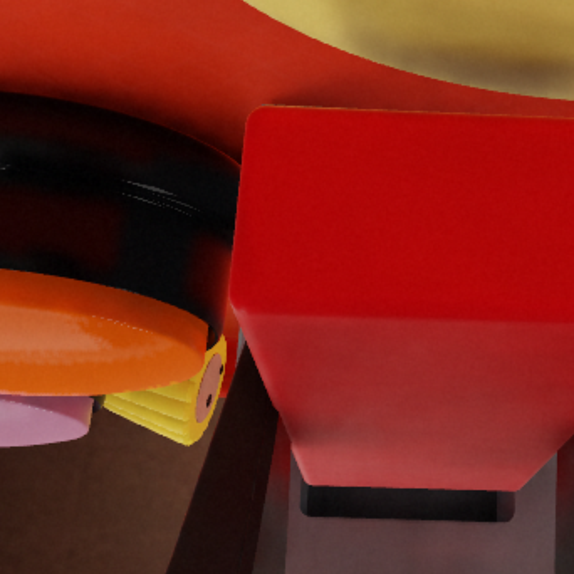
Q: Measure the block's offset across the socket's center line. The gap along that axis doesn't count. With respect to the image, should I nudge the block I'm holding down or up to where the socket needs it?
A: down

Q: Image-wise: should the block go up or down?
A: Down
